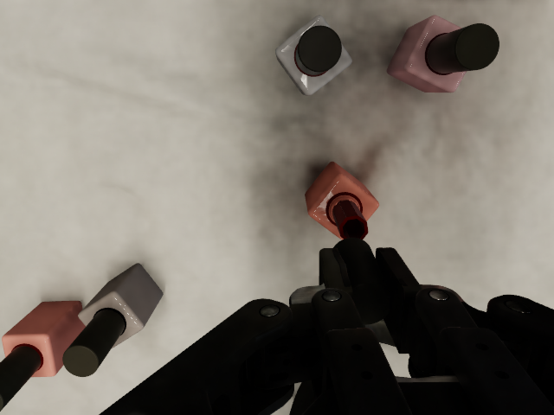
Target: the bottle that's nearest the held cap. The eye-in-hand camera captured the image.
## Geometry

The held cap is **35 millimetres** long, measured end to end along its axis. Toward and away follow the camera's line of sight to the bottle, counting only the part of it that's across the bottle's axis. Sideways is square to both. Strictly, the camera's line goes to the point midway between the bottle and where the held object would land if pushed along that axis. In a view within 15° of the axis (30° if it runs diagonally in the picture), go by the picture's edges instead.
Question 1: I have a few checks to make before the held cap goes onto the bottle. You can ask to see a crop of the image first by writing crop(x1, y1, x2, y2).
crop(270, 170, 430, 330)
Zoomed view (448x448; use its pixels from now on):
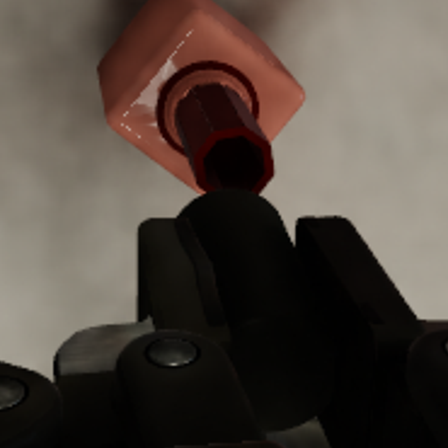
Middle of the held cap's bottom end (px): (226, 239)
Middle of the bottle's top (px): (234, 165)
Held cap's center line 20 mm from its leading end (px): (250, 311)
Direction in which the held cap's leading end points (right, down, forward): [0.00, -0.37, 0.93]
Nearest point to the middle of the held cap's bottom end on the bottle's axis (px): (247, 191)
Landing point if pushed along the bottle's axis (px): (215, 211)
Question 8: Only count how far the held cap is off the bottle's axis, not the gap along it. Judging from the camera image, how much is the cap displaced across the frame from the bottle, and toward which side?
5 mm toward the left
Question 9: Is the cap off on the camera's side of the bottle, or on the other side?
the other side
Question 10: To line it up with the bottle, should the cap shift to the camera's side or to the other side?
the camera's side
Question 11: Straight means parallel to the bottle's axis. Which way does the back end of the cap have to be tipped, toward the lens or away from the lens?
Toward the lens
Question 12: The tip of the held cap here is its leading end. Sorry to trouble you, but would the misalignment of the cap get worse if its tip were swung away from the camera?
No
